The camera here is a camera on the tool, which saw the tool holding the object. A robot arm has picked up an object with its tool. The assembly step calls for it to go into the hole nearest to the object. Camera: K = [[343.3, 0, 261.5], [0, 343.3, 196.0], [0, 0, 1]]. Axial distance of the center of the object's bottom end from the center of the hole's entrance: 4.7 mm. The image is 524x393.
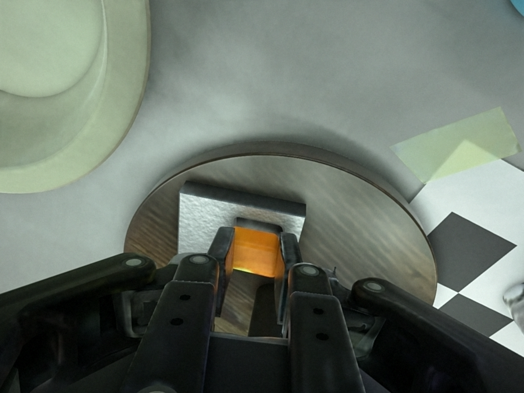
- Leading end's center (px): (255, 243)
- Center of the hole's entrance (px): (257, 236)
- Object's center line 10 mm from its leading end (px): (251, 257)
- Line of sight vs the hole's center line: 39.1°
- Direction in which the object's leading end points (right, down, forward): [0.12, -0.45, 0.89]
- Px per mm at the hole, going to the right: 2.2
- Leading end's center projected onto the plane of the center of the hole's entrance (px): (256, 236)
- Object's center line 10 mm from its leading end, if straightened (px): (251, 258)
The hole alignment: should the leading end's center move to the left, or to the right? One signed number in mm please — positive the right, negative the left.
0.5
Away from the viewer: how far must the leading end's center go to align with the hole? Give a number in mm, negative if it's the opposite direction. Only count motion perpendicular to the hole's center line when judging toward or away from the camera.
-0.5
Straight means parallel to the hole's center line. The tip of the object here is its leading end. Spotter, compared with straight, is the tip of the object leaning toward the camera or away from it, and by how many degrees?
Away from the camera, 5.1°
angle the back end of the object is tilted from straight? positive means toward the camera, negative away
+5.1°
